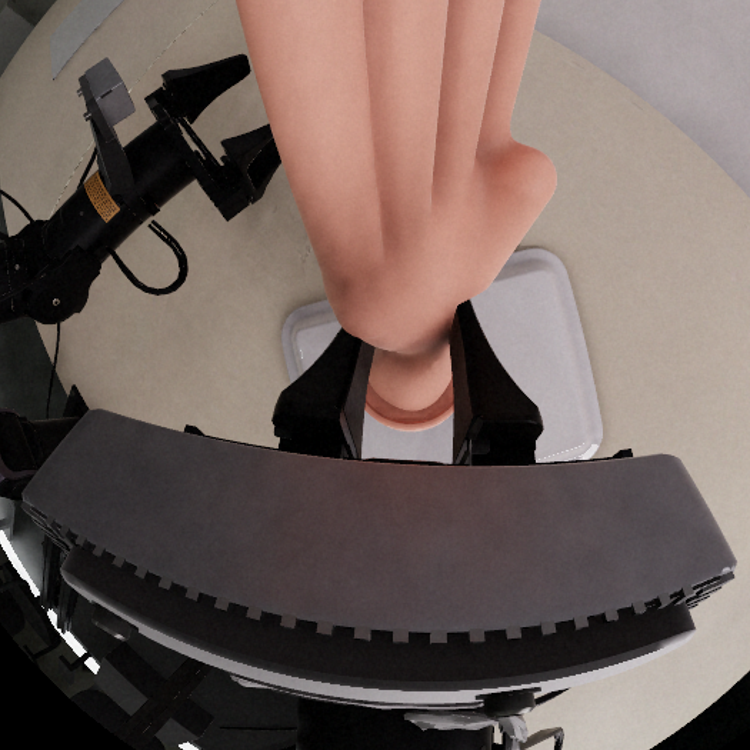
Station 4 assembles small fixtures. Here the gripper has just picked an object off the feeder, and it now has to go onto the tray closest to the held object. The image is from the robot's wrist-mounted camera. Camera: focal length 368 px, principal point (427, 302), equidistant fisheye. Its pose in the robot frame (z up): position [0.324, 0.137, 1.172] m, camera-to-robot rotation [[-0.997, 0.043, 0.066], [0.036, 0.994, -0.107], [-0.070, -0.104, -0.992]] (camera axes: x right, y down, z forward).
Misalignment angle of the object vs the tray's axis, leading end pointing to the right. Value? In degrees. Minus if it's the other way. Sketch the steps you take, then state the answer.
Leading end at (410, 376)
50 mm back along its center line: (409, 356)
If it were straight, that would be at (400, 385)
The difference has a component of 8.4 px to the right
At about 1.8 px/mm, that's 8.4 / 1.8 = 4.7 mm
Its tail end leans asin(4.7 / 50) = 5° that way, so its leading end points to the left
So: -5
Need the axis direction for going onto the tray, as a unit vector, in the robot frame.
[0.00, 0.00, -1.00]
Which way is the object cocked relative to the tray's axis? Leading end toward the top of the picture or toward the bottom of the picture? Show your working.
Leading end at (410, 376)
50 mm back along its center line: (409, 356)
If it were straight, that would be at (400, 385)
The difference has a component of 28.5 px toward the top of the picture
At about 1.8 px/mm, that's 28.5 / 1.8 = 15.8 mm
Its tail end leans asin(15.8 / 50) = 18° that way, so its leading end points toward the bottom of the picture
So: Down
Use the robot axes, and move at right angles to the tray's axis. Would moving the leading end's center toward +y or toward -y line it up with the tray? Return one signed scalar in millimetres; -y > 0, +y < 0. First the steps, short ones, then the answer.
Move to the right ≈ 18.9 mm, along [-1.00, 0.04, 0.00]
Move toward the bottom of the picture ≈ 16.2 mm, along [0.04, 1.00, 0.00]
y: 18.9 × 0.04 + 16.2 × 1.0 = 17.0 mm
So: -17.0
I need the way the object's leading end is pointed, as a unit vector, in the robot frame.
[0.10, 0.31, -0.94]
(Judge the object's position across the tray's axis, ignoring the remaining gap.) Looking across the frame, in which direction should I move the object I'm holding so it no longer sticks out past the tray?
To the right.
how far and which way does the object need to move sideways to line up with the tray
18.9 mm right
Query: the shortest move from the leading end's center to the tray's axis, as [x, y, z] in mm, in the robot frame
[-18.3, 16.9, 0.0]
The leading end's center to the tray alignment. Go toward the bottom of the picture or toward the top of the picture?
Down
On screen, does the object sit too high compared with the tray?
Yes
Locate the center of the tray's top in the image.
(440, 393)
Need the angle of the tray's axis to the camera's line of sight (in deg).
8°
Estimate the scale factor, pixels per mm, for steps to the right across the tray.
1.3
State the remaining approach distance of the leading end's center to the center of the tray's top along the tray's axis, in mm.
Hard to tell when looking along the axis: probably 15 to 45 mm. A side view would help.
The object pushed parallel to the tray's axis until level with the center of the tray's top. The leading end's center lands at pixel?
(415, 372)
